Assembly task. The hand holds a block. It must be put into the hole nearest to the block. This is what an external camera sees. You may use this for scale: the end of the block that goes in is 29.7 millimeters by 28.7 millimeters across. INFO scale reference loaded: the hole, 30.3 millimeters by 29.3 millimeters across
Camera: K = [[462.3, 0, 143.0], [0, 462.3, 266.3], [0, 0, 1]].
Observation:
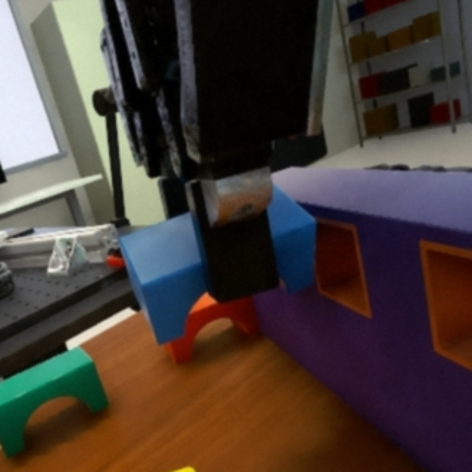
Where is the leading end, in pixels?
(292, 232)

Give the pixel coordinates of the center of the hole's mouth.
(335, 263)

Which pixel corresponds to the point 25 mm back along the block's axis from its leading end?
(229, 256)

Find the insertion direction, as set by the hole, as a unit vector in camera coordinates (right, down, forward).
[0.94, -0.33, 0.10]

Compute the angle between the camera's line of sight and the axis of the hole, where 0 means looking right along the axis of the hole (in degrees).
63

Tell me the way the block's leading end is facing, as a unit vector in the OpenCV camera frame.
[0.93, -0.35, 0.10]

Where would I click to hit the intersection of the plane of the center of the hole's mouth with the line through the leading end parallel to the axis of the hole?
(324, 221)

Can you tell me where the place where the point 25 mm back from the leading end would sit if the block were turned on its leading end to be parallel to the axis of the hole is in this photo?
(229, 254)

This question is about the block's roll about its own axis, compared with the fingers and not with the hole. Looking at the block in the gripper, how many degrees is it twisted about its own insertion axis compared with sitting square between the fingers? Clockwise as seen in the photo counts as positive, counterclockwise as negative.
26°

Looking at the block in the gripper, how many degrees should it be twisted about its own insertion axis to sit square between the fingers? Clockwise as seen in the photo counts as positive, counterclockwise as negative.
-26°

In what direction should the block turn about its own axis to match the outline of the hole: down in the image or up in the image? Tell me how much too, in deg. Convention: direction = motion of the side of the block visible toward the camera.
25° up

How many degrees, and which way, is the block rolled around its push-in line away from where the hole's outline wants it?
25° clockwise.

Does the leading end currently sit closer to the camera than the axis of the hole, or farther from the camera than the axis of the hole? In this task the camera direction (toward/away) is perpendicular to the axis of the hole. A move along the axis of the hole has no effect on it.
closer

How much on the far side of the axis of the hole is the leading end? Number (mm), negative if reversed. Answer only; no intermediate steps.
-3.6

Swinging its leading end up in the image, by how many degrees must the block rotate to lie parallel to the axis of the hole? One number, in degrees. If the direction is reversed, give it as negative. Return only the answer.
-1
